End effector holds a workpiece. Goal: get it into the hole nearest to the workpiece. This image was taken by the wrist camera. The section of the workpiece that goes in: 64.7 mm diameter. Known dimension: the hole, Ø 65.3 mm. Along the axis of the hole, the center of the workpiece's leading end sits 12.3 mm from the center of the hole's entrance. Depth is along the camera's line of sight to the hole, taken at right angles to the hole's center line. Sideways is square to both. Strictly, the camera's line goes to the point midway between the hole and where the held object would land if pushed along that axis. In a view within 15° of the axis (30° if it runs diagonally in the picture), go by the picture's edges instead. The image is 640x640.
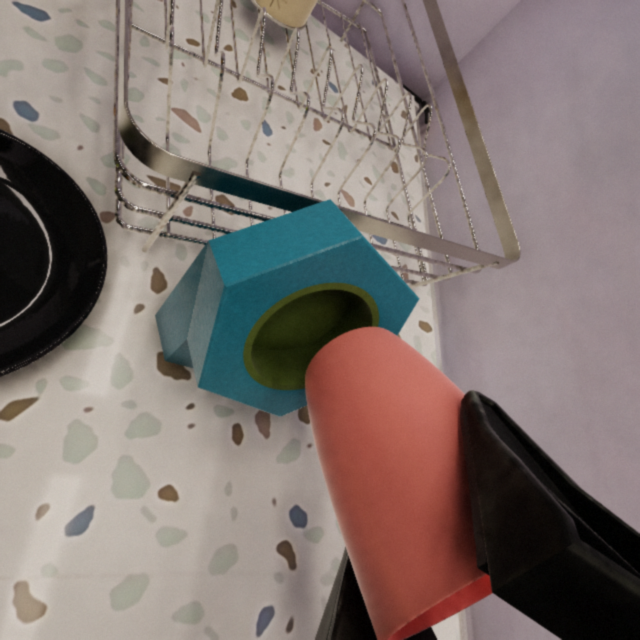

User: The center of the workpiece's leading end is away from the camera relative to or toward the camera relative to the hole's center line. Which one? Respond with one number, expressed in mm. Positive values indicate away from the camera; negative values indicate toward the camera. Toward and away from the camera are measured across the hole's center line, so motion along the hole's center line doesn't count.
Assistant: 14.7
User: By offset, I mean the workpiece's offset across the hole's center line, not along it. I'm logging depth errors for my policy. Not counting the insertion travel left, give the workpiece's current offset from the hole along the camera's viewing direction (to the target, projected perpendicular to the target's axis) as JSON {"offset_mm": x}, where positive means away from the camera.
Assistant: {"offset_mm": 14.7}
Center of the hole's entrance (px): (314, 341)
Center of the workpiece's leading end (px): (351, 363)
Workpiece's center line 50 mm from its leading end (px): (400, 446)
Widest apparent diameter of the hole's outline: 130 px
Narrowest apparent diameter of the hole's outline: 83 px
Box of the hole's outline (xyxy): [251, 289, 372, 385]
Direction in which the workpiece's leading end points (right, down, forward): [-0.37, -0.65, 0.67]
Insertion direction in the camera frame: [-0.37, -0.64, 0.67]
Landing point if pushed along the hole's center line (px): (341, 346)
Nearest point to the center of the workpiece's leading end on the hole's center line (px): (323, 358)
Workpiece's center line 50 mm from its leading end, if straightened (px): (400, 446)
